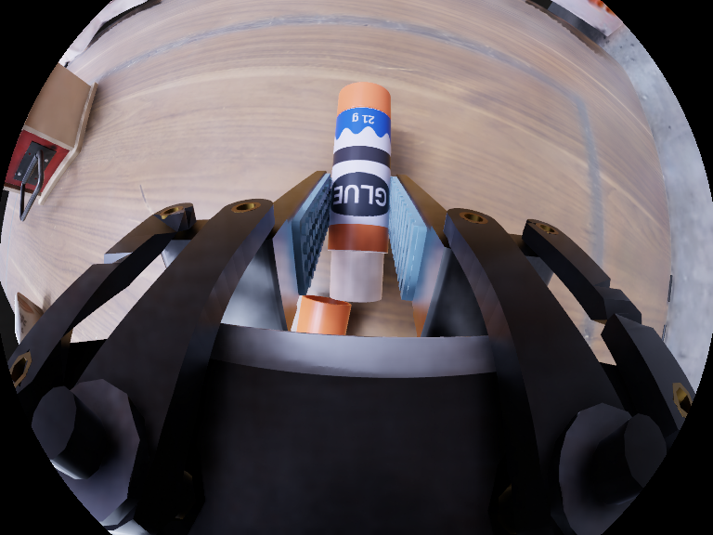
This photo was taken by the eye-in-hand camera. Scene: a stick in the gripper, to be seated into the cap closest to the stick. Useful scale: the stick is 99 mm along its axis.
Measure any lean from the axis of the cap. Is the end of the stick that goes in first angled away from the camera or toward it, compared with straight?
away

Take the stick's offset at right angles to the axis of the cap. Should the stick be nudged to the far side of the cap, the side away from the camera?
Yes

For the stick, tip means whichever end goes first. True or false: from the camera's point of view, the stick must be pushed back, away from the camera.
True

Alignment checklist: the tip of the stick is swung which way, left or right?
right

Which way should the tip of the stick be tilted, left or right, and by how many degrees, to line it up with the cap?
Left, 8 degrees

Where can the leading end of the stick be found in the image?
[355, 297]

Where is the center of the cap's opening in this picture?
[326, 300]

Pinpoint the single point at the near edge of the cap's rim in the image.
[325, 302]

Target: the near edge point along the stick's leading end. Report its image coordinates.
[356, 302]

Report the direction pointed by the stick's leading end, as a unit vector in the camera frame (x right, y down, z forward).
[-0.05, 1.00, 0.05]

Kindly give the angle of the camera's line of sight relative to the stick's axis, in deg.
81

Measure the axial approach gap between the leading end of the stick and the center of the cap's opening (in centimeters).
0.6

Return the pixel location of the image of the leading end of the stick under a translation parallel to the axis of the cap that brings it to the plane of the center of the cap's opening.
[353, 310]

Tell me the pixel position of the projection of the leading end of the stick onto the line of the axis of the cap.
[328, 289]

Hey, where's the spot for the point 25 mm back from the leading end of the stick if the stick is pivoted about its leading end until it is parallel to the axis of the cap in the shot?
[366, 241]
